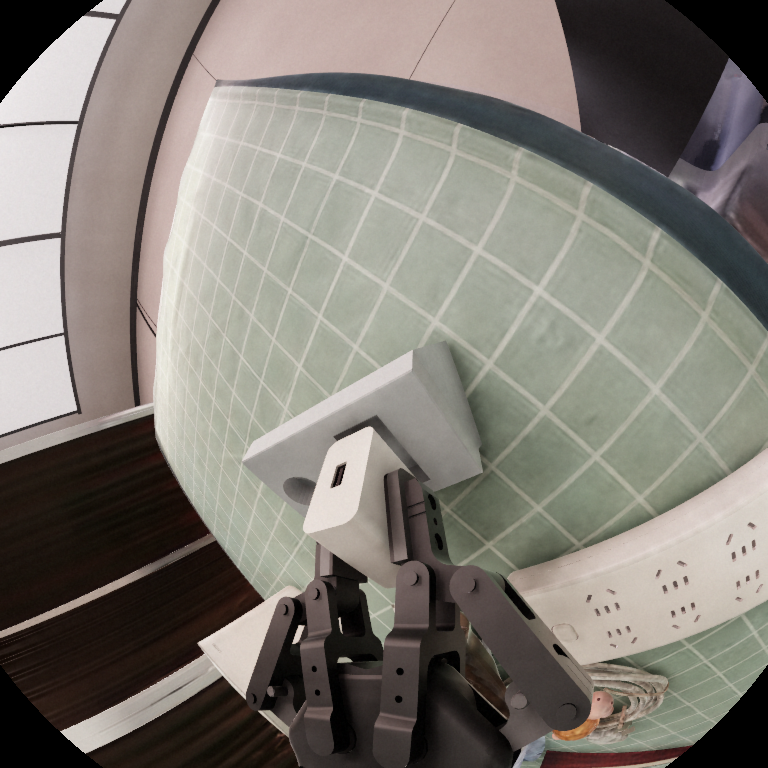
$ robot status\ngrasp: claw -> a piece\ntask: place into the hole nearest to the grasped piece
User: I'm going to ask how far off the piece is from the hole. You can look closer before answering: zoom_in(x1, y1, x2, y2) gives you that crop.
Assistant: zoom_in(250, 340, 510, 600)
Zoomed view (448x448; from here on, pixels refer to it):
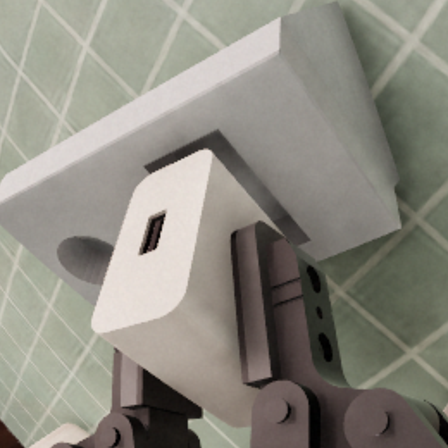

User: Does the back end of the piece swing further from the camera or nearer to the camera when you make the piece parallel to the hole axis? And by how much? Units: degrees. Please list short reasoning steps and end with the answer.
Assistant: Leading end at (228, 221)
50 mm back along its center line: (205, 382)
If it were straight, that would be at (207, 381)
The difference has a component of 0.4 px further from the camera
At about 2.06 px/mm, that's 0.4 / 2.06 = 0.2 mm
Its back end leans asin(0.2 / 50) = 0° that way
So: 0 degrees

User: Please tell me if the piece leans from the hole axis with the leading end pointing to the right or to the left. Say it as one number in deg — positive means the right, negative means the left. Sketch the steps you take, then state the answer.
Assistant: Leading end at (228, 221)
50 mm back along its center line: (205, 382)
If it were straight, that would be at (207, 381)
The difference has a component of 1.7 px to the left
At about 4.65 px/mm, that's 1.7 / 4.65 = 0.4 mm
Its back end leans asin(0.4 / 50) = 0° that way
So: 0

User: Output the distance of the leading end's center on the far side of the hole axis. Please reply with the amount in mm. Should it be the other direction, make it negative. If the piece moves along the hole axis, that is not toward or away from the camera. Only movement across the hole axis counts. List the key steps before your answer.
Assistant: Leading end at (228, 221), hole at (230, 206)
Gap along the axis ≈ 9.6 mm
Pushed straight in, it lands at (232, 198)
Its miss has a component of 7.9 px nearer to the camera
Scale that way ≈ 2.47 px/mm
Offset = 7.9 / 2.47 = 3.2 mm
So: -3.2

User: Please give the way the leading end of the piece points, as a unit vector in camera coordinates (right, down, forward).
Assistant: [0.10, -0.51, 0.85]

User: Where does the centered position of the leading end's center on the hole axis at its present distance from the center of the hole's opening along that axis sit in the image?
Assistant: (227, 229)
